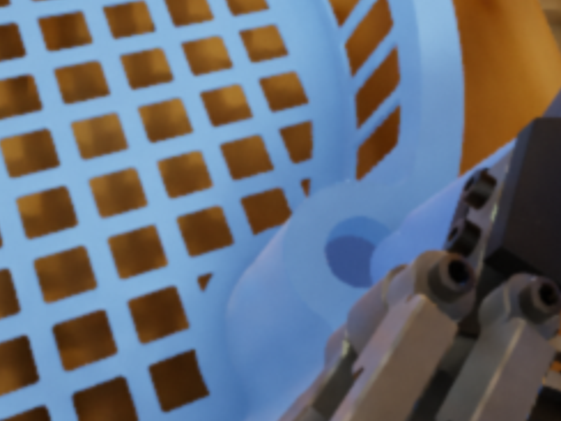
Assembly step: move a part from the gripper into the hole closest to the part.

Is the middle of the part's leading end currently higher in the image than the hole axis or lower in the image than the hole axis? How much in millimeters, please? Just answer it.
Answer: 4.7 mm lower
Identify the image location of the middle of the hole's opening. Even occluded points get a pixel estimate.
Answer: (362, 251)
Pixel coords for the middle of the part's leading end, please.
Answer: (402, 271)
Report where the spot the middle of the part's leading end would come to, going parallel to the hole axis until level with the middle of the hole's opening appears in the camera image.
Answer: (398, 275)
